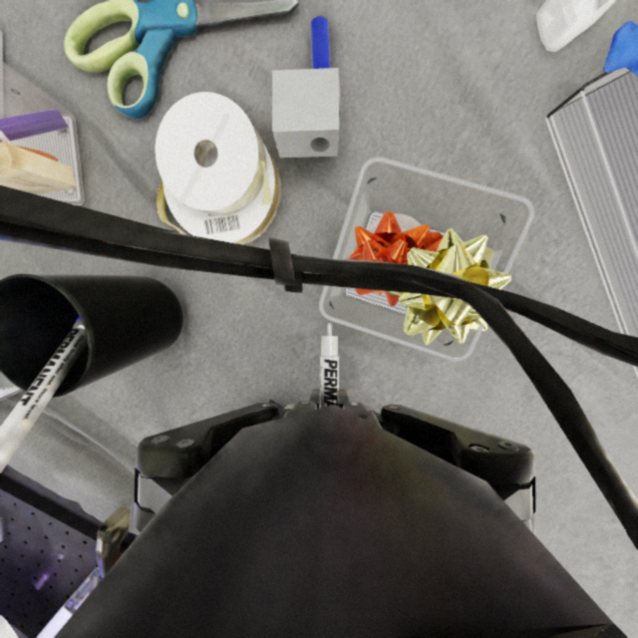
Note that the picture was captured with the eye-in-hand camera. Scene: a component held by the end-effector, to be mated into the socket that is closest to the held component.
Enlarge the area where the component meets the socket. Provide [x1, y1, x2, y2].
[160, 40, 500, 380]
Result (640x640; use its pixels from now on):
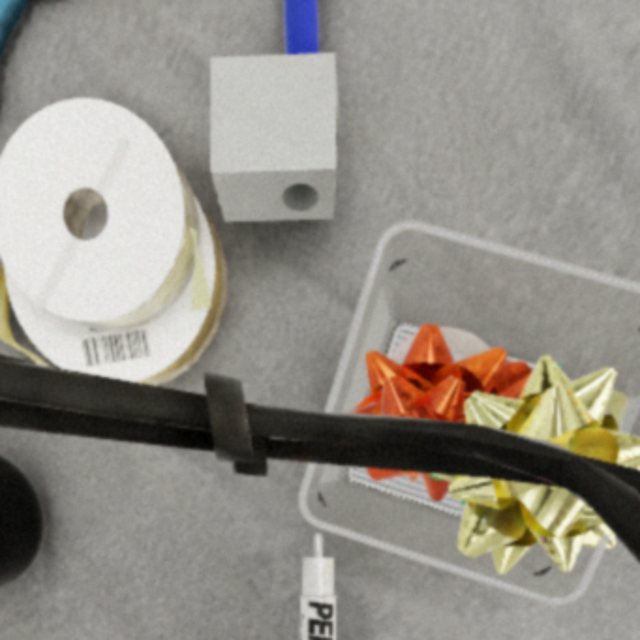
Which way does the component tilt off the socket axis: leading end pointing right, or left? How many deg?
Right, 1 deg
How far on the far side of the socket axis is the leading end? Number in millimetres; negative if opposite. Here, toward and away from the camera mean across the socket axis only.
-2.6
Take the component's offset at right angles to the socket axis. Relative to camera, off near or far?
Near
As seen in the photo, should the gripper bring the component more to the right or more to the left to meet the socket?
It should bring it more to the left.
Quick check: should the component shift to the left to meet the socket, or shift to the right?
It should shift to the left.
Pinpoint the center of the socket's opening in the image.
(300, 197)
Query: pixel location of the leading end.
(318, 532)
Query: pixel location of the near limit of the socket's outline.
(299, 183)
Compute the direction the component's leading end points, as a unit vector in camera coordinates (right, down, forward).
[0.01, -1.00, 0.08]
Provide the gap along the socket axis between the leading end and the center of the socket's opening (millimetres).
128.8 mm
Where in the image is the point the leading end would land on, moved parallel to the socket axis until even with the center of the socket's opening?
(314, 192)
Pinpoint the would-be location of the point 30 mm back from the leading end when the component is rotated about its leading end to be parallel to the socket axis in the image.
(319, 618)
